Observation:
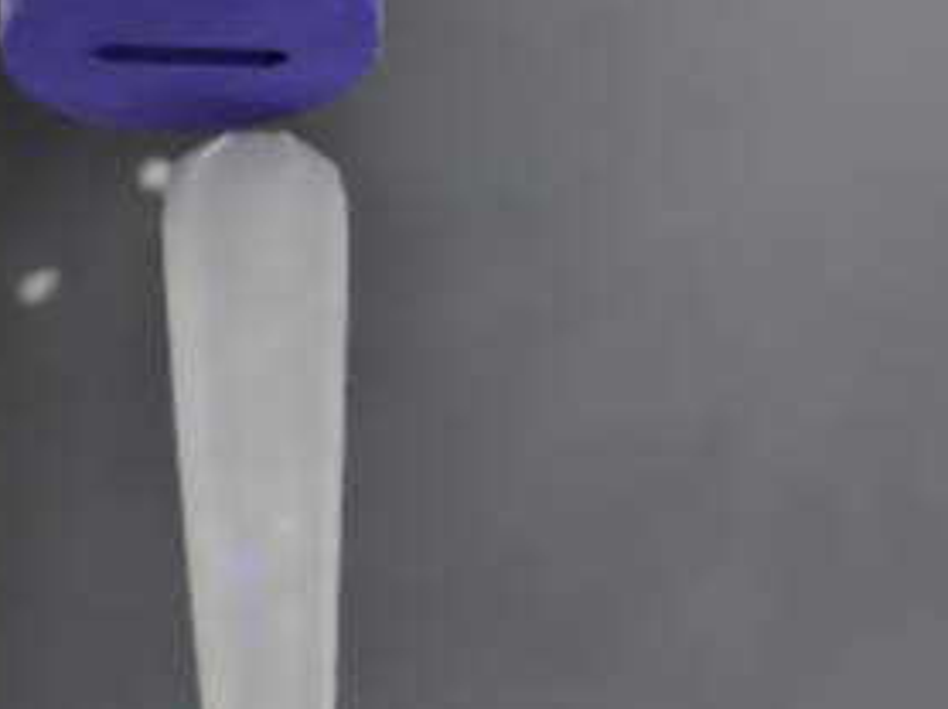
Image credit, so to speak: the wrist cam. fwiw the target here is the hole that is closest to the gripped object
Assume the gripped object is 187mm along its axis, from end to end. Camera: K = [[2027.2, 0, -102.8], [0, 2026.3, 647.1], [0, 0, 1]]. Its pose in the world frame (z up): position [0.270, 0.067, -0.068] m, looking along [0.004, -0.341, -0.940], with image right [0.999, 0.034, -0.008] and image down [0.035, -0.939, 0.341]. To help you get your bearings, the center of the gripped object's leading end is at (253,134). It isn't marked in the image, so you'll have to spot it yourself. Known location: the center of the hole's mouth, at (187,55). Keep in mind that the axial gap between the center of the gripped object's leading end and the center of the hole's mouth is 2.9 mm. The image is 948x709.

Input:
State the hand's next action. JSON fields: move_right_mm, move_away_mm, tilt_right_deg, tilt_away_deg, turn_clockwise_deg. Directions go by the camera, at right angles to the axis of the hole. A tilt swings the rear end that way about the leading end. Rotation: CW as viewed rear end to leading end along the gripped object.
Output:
{"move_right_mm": -5.6, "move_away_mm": -9.7, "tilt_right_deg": -2, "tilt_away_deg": 1, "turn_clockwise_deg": 0}
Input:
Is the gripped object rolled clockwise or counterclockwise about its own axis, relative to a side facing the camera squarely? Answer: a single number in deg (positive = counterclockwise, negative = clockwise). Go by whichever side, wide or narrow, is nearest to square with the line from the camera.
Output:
-10.6
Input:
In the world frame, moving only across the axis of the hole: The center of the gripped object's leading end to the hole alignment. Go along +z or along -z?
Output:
+z
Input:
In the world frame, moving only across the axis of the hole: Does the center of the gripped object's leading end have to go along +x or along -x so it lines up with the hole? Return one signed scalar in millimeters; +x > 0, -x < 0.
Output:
-7.0
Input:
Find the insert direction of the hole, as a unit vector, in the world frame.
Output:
[0.00, 0.87, -0.49]
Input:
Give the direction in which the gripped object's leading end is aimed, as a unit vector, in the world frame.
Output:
[-0.02, 0.86, -0.51]
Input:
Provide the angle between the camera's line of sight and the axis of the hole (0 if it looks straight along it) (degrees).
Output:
64.6
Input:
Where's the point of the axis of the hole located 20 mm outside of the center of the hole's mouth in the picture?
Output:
(185,286)
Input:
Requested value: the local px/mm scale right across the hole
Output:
12.2
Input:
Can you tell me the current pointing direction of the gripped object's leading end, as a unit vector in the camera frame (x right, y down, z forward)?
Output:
[0.01, -0.98, 0.19]
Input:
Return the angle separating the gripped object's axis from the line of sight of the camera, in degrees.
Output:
65.4
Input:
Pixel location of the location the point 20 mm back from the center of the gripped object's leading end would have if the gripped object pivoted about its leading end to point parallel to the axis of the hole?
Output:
(251,356)
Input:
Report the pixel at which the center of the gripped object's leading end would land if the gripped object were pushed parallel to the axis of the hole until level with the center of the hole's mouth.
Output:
(253,103)
